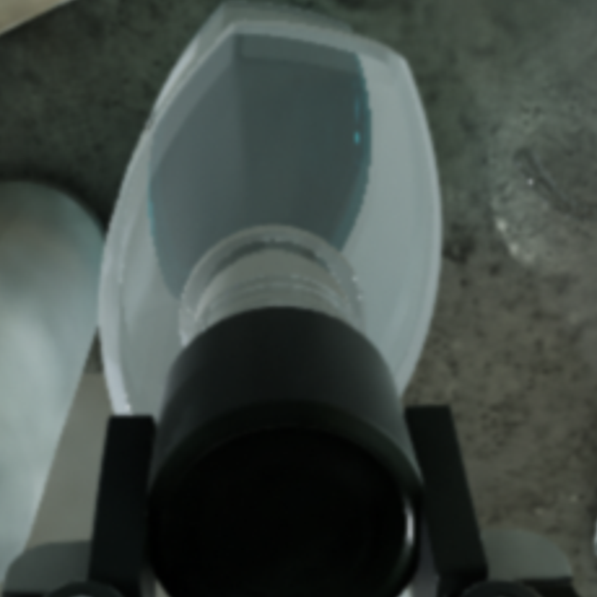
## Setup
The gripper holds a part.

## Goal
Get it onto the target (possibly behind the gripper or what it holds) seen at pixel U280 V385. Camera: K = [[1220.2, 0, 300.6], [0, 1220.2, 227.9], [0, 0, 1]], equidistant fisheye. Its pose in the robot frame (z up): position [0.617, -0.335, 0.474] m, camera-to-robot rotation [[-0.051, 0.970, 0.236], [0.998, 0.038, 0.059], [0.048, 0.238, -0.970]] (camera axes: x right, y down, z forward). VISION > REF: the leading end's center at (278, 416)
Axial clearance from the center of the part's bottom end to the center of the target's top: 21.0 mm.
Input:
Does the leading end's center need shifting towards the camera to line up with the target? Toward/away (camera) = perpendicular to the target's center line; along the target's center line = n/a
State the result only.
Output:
No
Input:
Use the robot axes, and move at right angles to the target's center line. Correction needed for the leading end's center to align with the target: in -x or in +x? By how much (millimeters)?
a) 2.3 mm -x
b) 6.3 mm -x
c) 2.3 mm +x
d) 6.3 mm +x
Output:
c
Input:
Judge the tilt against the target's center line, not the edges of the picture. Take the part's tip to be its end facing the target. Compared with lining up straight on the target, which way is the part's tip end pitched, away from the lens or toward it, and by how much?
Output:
Toward the lens, 2.5°
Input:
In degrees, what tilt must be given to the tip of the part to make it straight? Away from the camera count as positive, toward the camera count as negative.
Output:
+2.5°
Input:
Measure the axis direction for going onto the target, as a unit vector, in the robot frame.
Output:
[0.00, 0.00, -1.00]
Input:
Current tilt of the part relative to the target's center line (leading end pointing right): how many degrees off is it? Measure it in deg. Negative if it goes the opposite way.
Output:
0.3
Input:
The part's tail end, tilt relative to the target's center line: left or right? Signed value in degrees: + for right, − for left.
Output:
-0.3
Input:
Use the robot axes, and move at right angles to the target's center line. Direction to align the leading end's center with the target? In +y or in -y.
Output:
+y
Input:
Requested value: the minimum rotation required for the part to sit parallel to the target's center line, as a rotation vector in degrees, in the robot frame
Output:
[0, -3, 0]
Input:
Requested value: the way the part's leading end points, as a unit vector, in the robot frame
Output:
[-0.04, 0.00, -1.00]
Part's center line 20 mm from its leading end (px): (282, 470)
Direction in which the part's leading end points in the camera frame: [-0.05, -0.28, 0.96]
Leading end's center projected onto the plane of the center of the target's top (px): (275, 373)
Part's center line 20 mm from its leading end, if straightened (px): (282, 465)
